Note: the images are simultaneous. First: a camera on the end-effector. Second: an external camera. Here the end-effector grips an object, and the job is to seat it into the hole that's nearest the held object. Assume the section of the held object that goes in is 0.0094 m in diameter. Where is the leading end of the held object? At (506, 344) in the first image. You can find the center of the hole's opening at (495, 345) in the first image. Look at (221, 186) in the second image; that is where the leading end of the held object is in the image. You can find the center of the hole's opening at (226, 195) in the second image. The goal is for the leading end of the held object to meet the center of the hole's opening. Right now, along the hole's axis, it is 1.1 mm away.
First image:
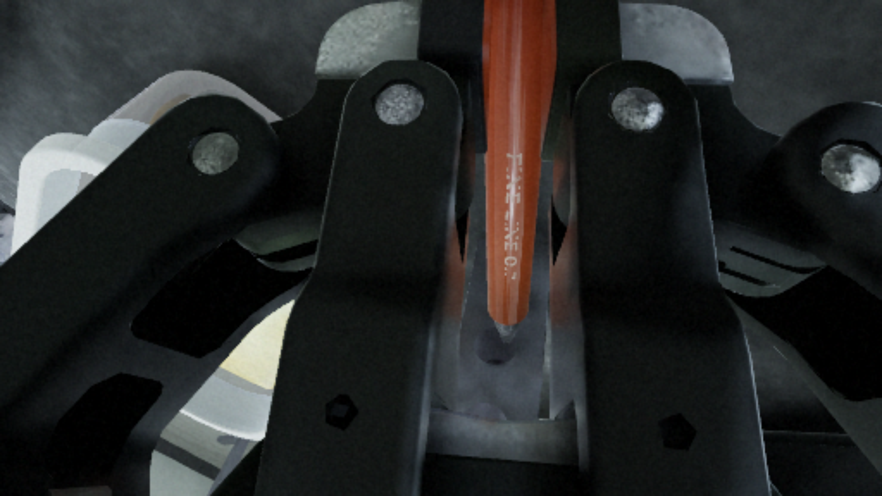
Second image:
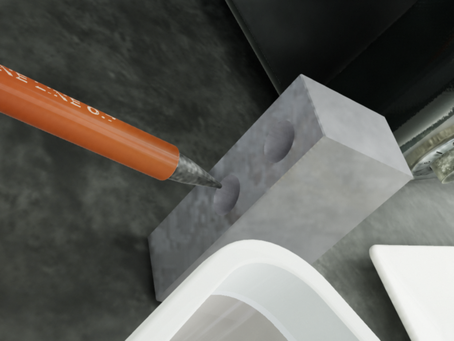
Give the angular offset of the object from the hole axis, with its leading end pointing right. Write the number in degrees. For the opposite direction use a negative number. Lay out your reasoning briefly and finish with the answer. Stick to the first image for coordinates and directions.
Leading end at (506, 344)
50 mm back along its center line: (509, 252)
If it were straight, that would be at (508, 243)
The difference has a component of 1.1 px right
At about 3.86 px/mm, that's 1.1 / 3.86 = 0.3 mm
Its rear end leans asin(0.3 / 50) = 0° that way
=> 0

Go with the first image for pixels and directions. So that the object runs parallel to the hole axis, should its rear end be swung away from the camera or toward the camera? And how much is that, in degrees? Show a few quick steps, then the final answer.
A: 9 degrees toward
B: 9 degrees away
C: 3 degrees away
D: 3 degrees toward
Leading end at (506, 344)
50 mm back along its center line: (509, 252)
If it were straight, that would be at (508, 243)
The difference has a component of 8.2 px toward the camera
At about 2.9 px/mm, that's 8.2 / 2.9 = 2.8 mm
Its rear end leans asin(2.8 / 50) = 3° that way, so its leading end points away from the camera
=> C

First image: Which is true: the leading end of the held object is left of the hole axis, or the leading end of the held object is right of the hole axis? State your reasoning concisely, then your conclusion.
Leading end at (506, 344), hole at (495, 345)
Gap along the axis ≈ 1.1 mm
Pushed straight in, it lands at (506, 345)
Its miss has a component of 11.1 px right
Scale that way ≈ 3.05 px/mm
Offset = 11.1 / 3.05 = 3.6 mm
=> Right
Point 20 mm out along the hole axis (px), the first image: (495, 311)
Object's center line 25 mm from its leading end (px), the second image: (161, 160)
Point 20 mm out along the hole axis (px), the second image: (177, 176)
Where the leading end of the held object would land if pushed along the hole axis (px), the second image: (223, 187)
